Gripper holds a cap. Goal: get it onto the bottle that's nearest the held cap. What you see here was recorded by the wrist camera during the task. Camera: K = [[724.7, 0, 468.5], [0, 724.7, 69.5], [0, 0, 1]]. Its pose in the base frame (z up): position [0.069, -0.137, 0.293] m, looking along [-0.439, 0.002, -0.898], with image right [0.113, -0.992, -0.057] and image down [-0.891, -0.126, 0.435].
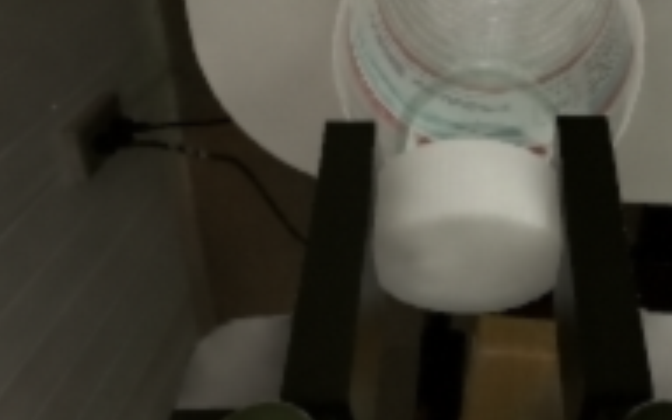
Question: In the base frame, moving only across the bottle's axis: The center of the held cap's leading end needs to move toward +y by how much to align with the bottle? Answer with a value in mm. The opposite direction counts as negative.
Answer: -2

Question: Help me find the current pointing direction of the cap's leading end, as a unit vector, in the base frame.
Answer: [0.33, 0.10, -0.94]

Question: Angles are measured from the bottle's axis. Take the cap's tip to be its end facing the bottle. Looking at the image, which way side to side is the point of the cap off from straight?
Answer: Left

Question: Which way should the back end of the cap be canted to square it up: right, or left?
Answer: It should be canted left.

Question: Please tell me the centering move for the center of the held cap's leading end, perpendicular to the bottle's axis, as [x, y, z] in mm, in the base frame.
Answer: [0.1, -1.6, 0.0]

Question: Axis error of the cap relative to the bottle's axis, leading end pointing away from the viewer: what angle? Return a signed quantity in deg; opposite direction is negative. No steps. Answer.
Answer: -20

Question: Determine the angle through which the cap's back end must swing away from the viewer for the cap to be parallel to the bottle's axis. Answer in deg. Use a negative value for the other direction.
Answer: -20
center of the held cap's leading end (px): (467, 199)
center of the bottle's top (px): (482, 151)
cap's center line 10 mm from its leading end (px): (467, 262)
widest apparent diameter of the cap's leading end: 194 px
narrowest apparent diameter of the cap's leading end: 110 px
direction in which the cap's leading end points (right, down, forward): [0.00, -0.72, 0.70]
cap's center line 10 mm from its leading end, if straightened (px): (463, 244)
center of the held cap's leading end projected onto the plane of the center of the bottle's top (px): (472, 150)
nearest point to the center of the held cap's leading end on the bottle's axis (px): (478, 199)
